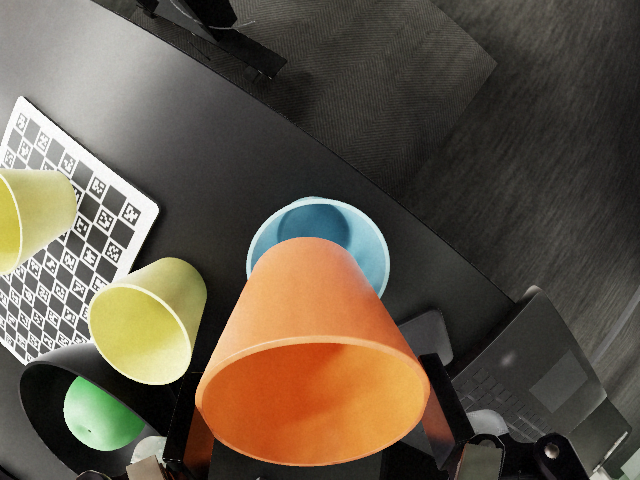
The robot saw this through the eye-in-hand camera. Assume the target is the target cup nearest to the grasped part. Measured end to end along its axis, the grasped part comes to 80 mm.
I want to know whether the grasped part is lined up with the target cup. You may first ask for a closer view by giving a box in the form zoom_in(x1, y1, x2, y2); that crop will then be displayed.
zoom_in(100, 100, 480, 480)
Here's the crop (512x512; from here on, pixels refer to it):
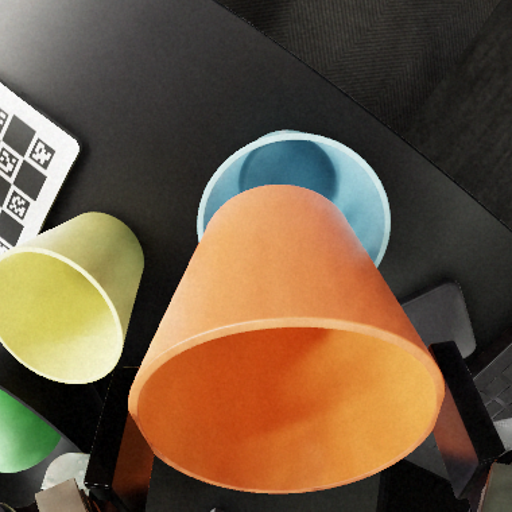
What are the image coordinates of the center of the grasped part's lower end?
[278, 250]
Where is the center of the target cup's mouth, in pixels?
[295, 230]
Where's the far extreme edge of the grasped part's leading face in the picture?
[285, 305]
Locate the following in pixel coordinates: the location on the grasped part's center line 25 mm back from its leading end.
[280, 291]
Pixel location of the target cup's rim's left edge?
[204, 239]
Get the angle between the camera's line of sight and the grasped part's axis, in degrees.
34
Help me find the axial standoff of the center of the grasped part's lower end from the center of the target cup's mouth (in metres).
0.0068
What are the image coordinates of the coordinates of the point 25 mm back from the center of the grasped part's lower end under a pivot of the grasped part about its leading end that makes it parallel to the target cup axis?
[279, 280]
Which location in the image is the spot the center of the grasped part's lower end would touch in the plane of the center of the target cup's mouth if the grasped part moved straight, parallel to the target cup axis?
[277, 243]
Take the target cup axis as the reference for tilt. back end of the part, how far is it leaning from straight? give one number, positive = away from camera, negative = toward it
+10°
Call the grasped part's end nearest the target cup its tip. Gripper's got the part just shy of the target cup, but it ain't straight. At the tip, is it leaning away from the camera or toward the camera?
Toward
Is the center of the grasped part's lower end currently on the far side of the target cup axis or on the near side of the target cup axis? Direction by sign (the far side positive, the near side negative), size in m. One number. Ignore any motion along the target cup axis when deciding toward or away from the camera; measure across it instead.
0.0047
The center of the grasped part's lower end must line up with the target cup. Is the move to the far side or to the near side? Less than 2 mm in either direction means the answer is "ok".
near side
